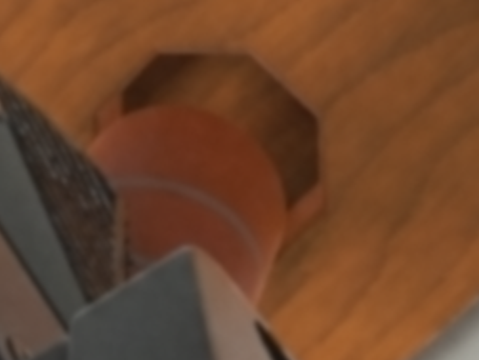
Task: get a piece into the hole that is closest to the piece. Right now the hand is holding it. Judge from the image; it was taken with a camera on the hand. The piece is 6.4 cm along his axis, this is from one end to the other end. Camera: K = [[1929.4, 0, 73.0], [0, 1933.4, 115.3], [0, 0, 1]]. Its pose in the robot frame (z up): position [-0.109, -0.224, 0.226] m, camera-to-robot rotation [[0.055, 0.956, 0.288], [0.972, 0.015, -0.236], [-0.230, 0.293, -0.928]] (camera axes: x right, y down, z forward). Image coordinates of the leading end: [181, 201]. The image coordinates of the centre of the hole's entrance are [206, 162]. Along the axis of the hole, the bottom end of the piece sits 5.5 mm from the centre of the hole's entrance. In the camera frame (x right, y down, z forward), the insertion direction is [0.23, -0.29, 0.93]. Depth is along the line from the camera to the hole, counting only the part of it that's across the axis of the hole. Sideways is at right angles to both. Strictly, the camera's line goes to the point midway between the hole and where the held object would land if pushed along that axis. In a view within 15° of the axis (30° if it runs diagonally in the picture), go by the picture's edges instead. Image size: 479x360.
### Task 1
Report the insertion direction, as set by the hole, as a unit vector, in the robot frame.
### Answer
[0.00, 0.00, -1.00]

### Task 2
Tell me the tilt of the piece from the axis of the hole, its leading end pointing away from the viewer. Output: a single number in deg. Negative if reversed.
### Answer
-4.6

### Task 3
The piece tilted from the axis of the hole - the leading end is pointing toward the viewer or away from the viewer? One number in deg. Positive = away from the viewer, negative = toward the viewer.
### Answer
-4.6

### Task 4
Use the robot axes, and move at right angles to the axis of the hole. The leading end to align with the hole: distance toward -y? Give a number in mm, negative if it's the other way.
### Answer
-2.0

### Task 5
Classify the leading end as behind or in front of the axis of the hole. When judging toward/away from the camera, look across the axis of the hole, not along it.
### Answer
Behind

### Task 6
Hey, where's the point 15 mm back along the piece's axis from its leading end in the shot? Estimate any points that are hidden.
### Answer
[152, 258]

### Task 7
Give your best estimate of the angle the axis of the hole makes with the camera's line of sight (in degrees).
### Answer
20.9°

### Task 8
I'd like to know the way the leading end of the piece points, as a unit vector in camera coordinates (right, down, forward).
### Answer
[0.26, -0.36, 0.90]

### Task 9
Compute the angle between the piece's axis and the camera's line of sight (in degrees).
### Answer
26.8°

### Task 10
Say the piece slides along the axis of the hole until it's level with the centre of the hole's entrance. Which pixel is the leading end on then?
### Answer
[190, 185]
